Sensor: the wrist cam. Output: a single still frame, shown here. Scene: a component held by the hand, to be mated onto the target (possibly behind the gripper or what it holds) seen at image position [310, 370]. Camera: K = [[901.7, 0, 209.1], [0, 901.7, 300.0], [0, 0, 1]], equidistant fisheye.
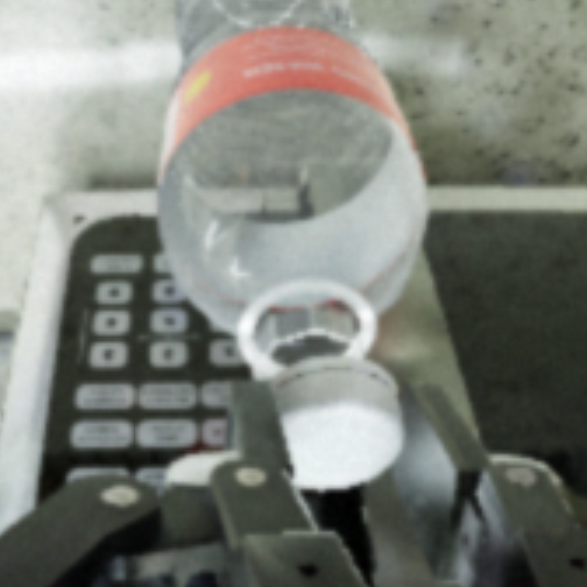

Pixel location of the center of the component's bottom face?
(327, 403)
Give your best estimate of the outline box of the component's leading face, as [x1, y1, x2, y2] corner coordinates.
[256, 352, 397, 447]
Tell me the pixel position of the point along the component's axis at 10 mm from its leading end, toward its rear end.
(332, 443)
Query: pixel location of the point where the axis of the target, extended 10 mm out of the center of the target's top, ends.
(315, 408)
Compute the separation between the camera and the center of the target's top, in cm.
17.9 cm
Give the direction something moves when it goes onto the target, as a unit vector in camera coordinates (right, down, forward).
[-0.02, -0.67, 0.74]
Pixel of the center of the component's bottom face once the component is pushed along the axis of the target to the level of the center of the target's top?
(323, 378)
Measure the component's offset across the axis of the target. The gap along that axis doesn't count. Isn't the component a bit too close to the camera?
No
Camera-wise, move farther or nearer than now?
Nearer
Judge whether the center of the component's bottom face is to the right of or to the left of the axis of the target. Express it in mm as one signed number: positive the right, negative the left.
+2.4
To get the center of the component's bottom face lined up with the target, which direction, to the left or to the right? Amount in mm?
2.4 mm left
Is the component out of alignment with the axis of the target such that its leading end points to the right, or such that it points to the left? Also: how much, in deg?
0 degrees
